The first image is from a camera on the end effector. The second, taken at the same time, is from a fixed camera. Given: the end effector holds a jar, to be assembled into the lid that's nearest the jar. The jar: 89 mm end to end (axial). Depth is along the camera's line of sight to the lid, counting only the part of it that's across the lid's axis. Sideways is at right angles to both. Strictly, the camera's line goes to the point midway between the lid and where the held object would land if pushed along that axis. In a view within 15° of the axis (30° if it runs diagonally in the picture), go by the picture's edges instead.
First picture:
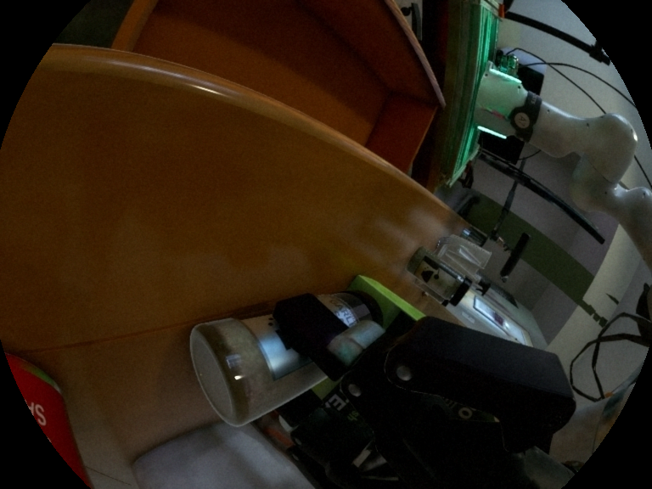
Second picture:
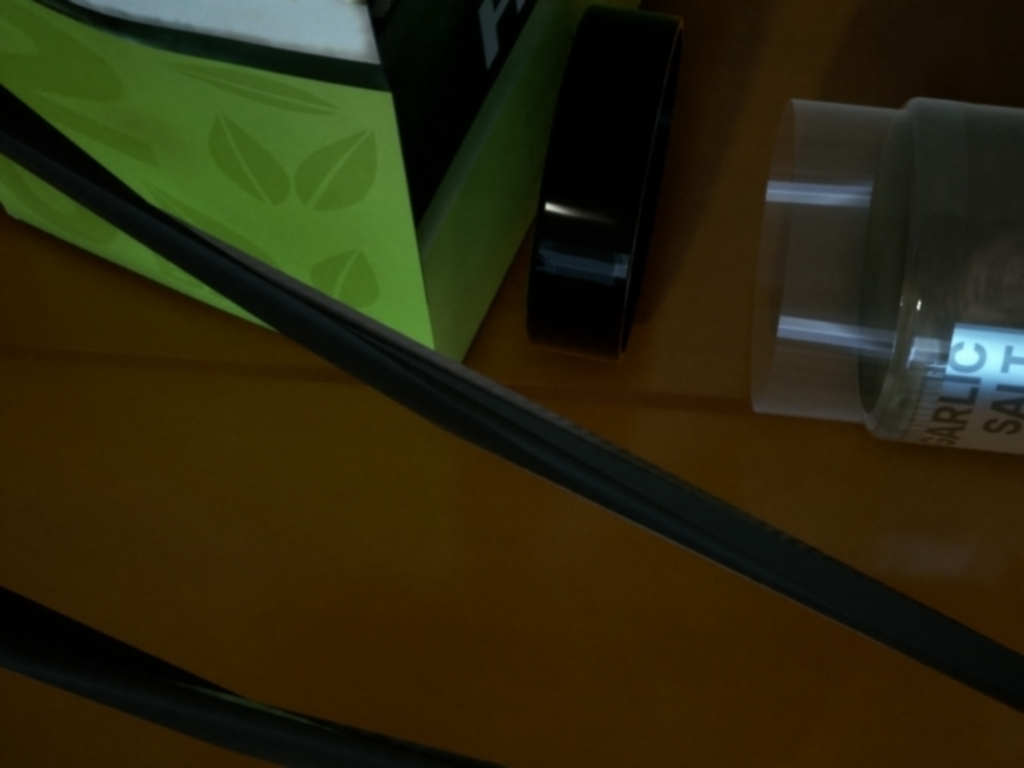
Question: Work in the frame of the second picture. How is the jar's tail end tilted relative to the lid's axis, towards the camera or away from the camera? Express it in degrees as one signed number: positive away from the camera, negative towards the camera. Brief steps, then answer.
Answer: Leading end at (771, 256)
20 mm back along its center line: (931, 272)
If it were straight, that would be at (930, 284)
The difference has a component of 1.1 px away from the camera
At about 0.66 px/mm, that's 1.1 / 0.66 = 1.7 mm
Its tail end leans asin(1.7 / 20) = 5° that way, so its leading end points towards the camera
Final answer: 5
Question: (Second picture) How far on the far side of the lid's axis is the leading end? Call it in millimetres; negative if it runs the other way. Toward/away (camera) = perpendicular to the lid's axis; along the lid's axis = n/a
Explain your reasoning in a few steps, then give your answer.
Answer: The second picture: leading end at (771, 256), lid at (652, 192)
The first picture: leading end at (345, 323), lid at (347, 322)
Let g be the gap along the axis, d the offset away from the second picture's camera, and s the offset downward in the second picture
s ≈ 5.3 mm
In the second picture it looks 16.2 mm out along the axis: 1.0 g + 0.05 d = 16.2
In the first picture it looks 1.3 mm out along the axis: 0.54 g + 0.68 d - 0.5 s = 1.3
Solving: g = 16.6 mm, d = -7.3 mm
Final answer: -7.3
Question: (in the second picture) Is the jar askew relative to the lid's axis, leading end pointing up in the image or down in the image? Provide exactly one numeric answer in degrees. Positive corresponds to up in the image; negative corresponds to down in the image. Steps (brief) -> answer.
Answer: Leading end at (771, 256)
20 mm back along its center line: (931, 272)
If it were straight, that would be at (930, 284)
The difference has a component of 12.1 px up in the image
At about 8.03 px/mm, that's 12.1 / 8.03 = 1.5 mm
Its tail end leans asin(1.5 / 20) = 4° that way, so its leading end points down in the image
Final answer: -4
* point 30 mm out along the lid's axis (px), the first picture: (322, 333)
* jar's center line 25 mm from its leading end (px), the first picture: (319, 335)
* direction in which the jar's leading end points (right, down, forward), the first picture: [0.63, -0.02, 0.77]
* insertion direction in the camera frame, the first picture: [0.56, 0.05, 0.82]
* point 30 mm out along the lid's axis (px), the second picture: (882, 233)
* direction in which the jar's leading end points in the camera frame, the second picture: [-0.99, -0.10, 0.02]
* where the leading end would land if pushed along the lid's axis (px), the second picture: (641, 233)
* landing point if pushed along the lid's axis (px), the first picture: (357, 317)
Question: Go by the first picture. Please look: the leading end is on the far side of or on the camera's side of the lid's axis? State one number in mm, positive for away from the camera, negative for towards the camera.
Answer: -9.0
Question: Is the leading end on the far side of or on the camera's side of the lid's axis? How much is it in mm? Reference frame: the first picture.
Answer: 9.0 mm to the camera's side
